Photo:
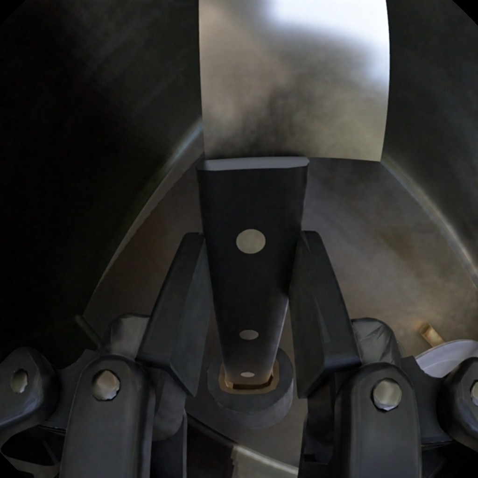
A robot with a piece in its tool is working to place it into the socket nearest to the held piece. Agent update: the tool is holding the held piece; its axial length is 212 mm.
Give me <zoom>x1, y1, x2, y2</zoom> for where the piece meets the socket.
<zoom>100, 240, 310, 450</zoom>
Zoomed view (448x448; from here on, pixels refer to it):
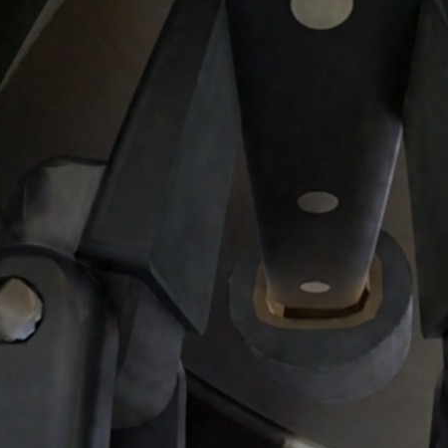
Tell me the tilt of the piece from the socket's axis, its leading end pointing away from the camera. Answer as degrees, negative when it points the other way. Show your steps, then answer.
If it were straight, the piece would be seen about 30° from end-on
It's seen about 23° from end-on
Its tail end leans 30 - 23 = 7° toward the camera, so its leading end points away from the camera
Answer: 7
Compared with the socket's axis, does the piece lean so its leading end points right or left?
Left
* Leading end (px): [316, 276]
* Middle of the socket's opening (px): [317, 283]
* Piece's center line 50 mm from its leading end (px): [317, 180]
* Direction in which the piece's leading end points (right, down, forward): [0.03, 0.83, 0.55]
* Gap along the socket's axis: 4.2 mm
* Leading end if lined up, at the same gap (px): [315, 277]
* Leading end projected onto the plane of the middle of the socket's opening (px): [318, 282]
